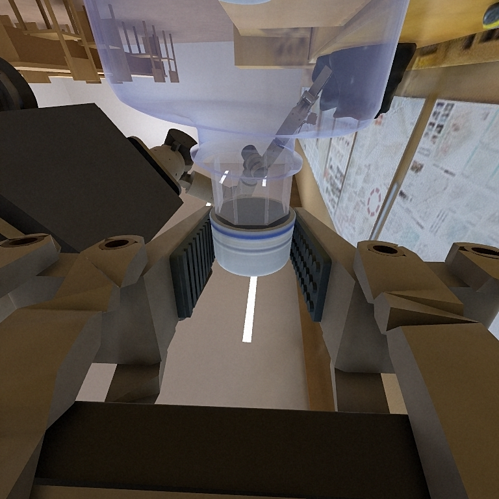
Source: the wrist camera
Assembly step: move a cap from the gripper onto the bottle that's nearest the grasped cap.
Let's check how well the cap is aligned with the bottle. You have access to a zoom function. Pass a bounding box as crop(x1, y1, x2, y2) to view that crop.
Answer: crop(170, 170, 290, 290)
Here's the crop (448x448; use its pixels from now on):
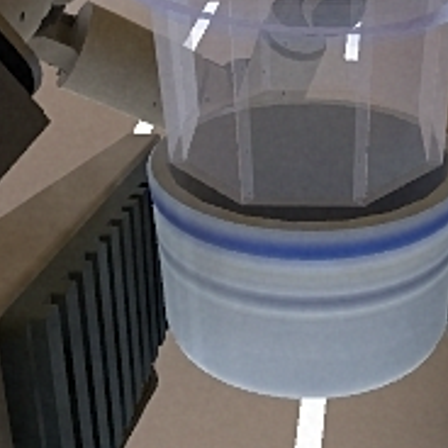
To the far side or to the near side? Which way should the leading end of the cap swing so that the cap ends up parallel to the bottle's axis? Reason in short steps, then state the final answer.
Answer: Leading end at (308, 153)
20 mm back along its center line: (306, 308)
If it were straight, that would be at (309, 301)
The difference has a component of 6.8 px to the near side
At about 5.17 px/mm, that's 6.8 / 5.17 = 1.3 mm
Its rear end leans asin(1.3 / 20) = 4° that way, so its leading end points to the far side
Answer: Near side
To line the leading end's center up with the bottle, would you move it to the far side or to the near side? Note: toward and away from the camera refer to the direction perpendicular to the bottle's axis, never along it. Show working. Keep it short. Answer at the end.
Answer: Leading end at (308, 153), bottle at (308, 138)
Gap along the axis ≈ 2.6 mm
Pushed straight on, it lands at (308, 130)
Its miss has a component of 7.1 px to the far side
Scale that way ≈ 4.41 px/mm
Offset = 7.1 / 4.41 = 1.6 mm
Answer: Near side
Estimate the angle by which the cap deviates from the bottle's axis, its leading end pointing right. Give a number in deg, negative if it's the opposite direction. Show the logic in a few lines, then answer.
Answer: Leading end at (308, 153)
20 mm back along its center line: (306, 308)
If it were straight, that would be at (309, 301)
The difference has a component of 2.5 px left
At about 8.27 px/mm, that's 2.5 / 8.27 = 0.3 mm
Its rear end leans asin(0.3 / 20) = 1° that way, so its leading end points right
Answer: +1
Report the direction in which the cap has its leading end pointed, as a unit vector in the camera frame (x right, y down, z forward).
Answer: [0.00, -0.83, -0.56]
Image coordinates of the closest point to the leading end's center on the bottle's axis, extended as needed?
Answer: (308, 161)
